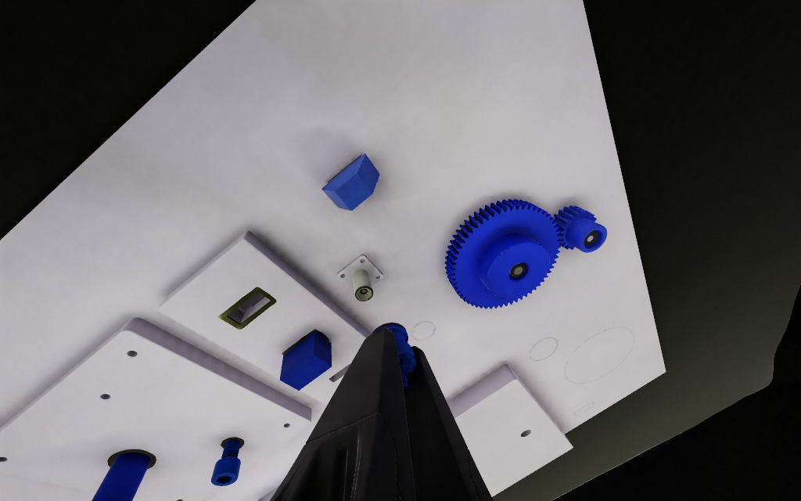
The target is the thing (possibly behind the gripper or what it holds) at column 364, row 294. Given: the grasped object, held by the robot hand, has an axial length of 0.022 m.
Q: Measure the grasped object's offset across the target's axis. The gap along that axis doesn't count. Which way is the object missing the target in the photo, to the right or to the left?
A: It's missing it to the right.

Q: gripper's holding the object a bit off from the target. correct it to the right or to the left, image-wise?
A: to the left

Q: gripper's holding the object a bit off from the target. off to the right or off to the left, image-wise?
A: to the right

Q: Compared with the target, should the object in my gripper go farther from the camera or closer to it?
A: It should go closer to the camera.

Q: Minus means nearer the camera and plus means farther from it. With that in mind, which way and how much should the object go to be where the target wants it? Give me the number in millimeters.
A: -3.0 mm
